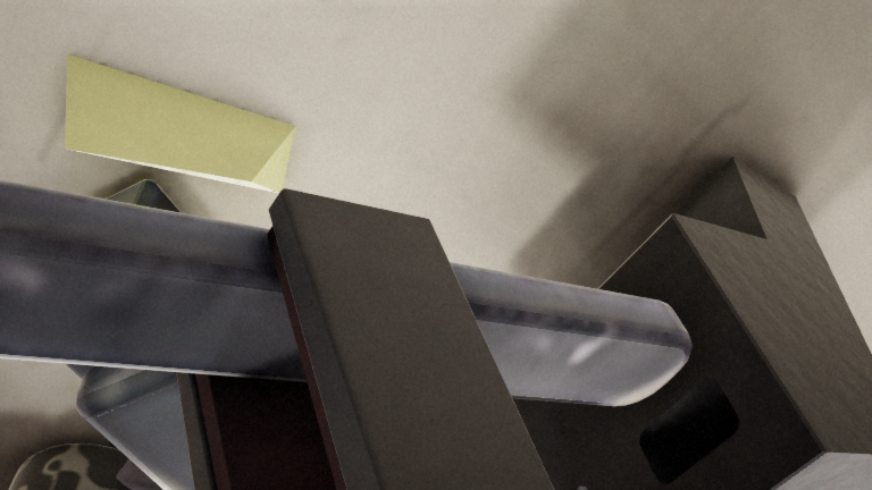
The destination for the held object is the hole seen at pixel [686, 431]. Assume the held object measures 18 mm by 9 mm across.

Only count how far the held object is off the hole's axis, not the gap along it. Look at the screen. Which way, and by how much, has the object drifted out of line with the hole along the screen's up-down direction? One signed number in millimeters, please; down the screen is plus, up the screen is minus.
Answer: -12 mm

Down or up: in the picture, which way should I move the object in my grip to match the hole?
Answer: down

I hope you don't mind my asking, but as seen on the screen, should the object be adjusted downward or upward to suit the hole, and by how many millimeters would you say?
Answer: Downward, 12 mm

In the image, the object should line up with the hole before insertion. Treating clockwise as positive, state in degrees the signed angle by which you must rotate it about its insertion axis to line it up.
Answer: +2°

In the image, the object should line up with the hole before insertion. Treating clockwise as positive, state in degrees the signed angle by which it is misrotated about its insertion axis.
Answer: -2°

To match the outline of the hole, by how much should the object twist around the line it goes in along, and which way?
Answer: Clockwise, 2°.

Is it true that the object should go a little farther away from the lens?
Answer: Yes

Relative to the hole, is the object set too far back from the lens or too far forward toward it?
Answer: Too far forward toward the lens, 2 mm.

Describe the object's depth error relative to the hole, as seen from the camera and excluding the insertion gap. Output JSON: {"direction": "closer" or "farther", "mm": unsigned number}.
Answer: {"direction": "closer", "mm": 2}

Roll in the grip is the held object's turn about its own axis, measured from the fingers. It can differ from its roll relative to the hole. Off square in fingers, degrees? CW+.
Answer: -3°

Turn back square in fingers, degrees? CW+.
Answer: +3°

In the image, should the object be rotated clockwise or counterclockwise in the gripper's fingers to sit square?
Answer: clockwise
